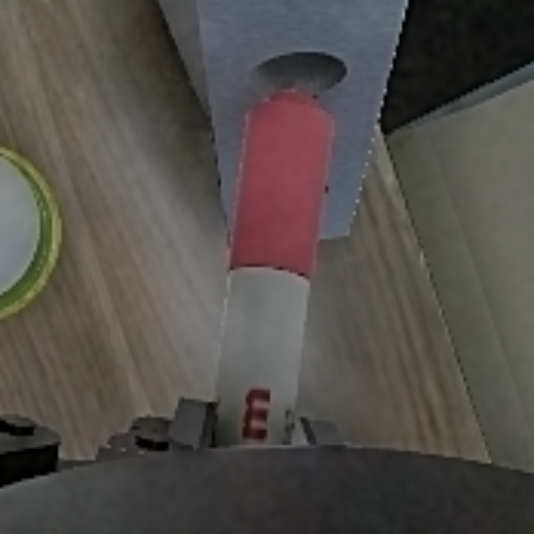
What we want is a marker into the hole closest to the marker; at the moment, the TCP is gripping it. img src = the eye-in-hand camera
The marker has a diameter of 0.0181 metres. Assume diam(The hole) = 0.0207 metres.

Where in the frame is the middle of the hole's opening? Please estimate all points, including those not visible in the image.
x=296, y=76
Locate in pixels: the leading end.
x=293, y=99
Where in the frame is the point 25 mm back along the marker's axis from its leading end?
x=278, y=212
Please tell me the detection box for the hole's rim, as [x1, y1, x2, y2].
[246, 51, 346, 99]
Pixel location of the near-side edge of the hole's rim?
x=293, y=52
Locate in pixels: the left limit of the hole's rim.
x=246, y=83
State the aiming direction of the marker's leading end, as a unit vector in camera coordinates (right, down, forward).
[0.11, -0.93, 0.34]
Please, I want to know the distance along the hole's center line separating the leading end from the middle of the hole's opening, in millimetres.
3.1 mm
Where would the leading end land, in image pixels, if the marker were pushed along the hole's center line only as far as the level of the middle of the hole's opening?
x=291, y=86
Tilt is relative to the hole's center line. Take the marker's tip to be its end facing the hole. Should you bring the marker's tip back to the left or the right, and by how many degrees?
The left, 14°
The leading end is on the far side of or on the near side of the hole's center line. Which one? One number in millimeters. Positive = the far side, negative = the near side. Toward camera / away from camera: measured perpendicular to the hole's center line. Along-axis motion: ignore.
4.1
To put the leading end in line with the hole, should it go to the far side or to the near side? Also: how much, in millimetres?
near side, 4.1 mm
